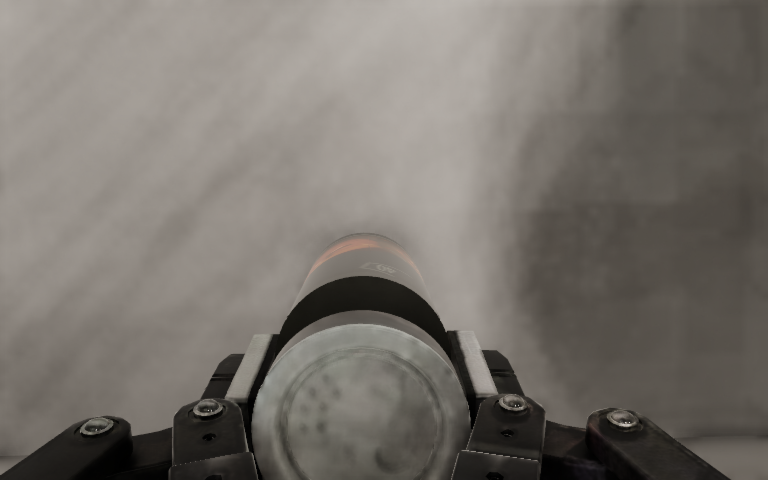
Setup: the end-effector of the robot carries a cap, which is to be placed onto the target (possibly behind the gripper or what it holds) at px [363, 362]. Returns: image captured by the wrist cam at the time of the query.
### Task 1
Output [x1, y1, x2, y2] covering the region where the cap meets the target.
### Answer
[210, 140, 550, 480]
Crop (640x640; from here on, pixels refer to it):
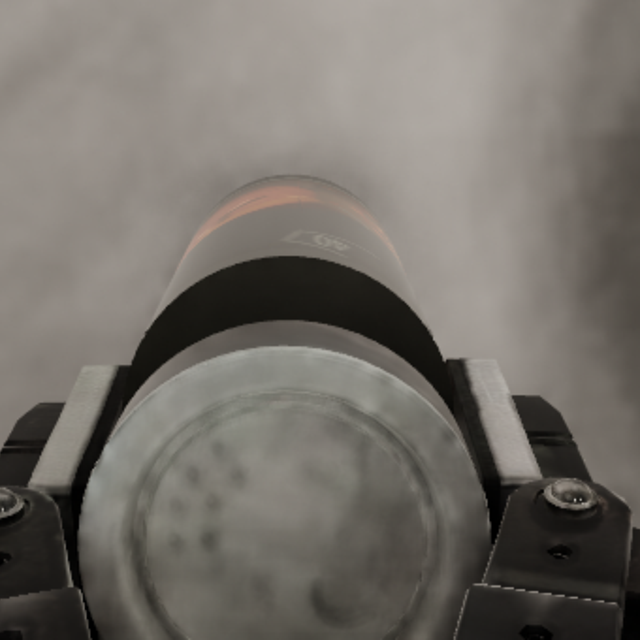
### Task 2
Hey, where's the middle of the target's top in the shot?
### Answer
(288, 418)
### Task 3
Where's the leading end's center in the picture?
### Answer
(287, 504)
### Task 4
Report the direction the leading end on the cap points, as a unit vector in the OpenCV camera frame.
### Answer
[-0.01, -0.12, 0.99]
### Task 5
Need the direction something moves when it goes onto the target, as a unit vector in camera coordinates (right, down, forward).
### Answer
[-0.02, -0.14, 0.99]
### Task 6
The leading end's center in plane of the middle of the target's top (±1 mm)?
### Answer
No
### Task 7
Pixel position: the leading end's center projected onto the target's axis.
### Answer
(286, 473)
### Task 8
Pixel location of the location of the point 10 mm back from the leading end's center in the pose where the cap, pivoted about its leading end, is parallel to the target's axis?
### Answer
(286, 543)
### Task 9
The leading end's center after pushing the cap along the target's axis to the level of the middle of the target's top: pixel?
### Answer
(289, 446)
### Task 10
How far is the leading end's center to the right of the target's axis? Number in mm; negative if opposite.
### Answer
0
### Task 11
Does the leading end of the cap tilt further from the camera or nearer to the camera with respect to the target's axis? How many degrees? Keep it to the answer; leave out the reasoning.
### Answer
1.1 deg further
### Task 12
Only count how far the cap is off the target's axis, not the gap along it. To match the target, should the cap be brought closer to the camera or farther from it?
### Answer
Closer
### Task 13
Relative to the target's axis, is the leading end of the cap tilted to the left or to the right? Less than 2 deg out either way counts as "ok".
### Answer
ok
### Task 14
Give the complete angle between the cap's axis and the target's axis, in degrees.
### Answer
1.3
